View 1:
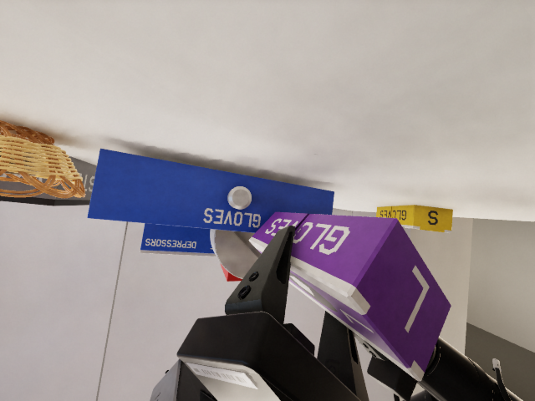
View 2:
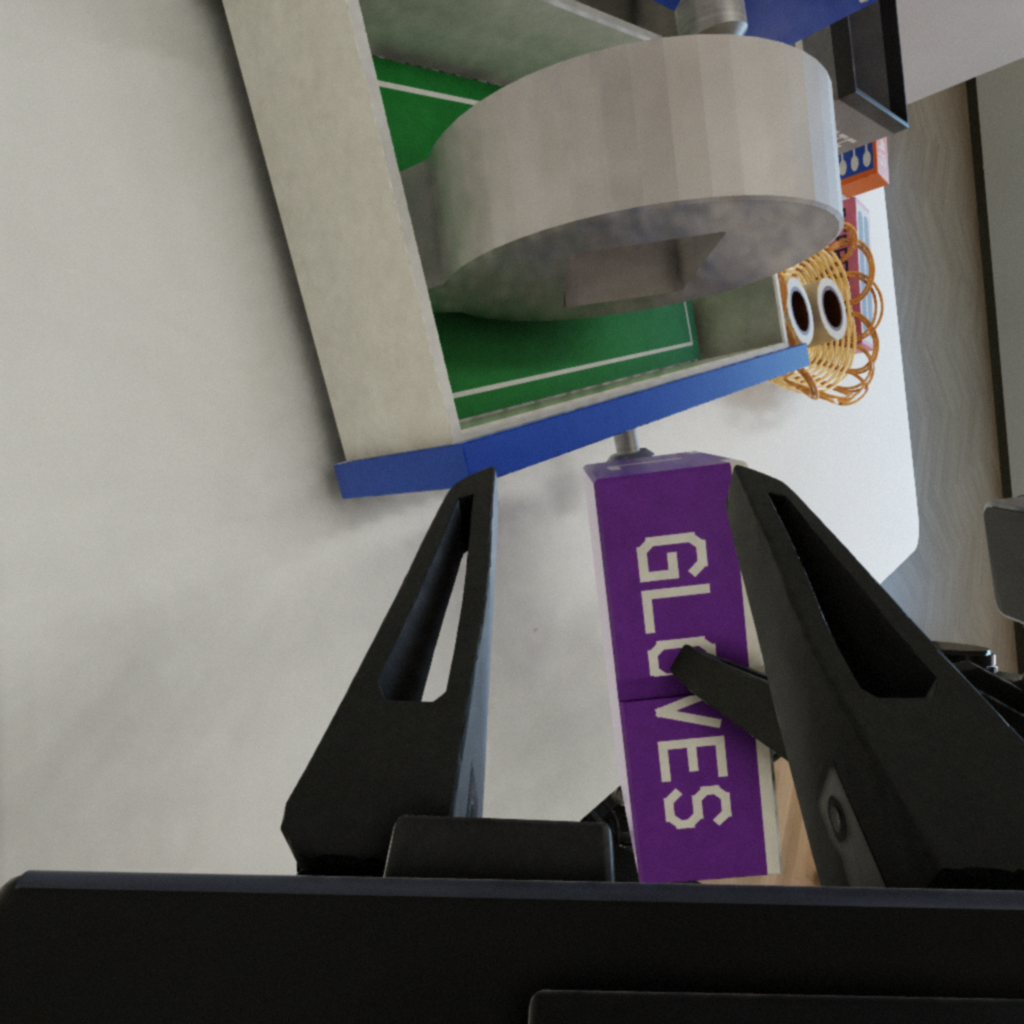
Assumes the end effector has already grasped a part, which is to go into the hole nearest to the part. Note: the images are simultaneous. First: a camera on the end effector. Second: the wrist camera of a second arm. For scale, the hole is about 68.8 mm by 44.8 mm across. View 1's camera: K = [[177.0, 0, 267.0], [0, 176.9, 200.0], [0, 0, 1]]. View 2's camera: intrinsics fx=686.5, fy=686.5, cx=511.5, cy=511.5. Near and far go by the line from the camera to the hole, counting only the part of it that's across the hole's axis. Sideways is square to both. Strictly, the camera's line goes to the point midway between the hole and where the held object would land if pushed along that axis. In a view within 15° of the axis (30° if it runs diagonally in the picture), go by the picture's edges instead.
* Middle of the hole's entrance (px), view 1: [259, 235]
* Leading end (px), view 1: [281, 246]
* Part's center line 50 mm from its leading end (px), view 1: [308, 258]
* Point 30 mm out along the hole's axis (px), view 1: [268, 240]
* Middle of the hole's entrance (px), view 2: [632, 275]
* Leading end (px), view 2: [652, 463]
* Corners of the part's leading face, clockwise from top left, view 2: [582, 464], [697, 450], [748, 460], [593, 479]
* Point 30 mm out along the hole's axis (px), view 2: [642, 367]
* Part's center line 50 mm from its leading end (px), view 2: [667, 607]
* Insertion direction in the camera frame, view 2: [-0.12, -0.99, -0.07]
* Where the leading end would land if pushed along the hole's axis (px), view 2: [631, 274]
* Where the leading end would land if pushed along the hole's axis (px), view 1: [259, 236]

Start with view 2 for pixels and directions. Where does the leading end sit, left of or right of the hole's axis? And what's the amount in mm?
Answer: Left, 0.1 mm

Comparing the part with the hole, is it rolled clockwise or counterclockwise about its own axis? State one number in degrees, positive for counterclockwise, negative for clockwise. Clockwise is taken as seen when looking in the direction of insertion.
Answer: 0

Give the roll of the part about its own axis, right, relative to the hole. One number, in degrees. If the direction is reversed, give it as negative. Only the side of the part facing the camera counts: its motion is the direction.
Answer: 0

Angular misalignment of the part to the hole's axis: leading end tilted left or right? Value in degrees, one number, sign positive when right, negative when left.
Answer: 0

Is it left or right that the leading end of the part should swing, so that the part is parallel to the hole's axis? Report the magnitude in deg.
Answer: 0 degrees

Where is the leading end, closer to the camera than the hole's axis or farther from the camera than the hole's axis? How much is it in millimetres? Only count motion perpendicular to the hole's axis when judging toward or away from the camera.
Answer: Closer, 1.1 mm

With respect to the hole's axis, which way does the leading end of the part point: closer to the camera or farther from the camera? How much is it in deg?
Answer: Closer, 3 degrees

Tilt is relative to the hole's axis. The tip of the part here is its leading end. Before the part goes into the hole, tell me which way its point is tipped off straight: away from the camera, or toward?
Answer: Toward

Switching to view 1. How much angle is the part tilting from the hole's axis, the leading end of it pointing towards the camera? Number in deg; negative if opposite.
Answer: -3

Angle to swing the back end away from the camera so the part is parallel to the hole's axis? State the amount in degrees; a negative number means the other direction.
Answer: 3

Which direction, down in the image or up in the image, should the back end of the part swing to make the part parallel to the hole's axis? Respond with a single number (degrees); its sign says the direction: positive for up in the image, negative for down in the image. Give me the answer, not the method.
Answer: -1
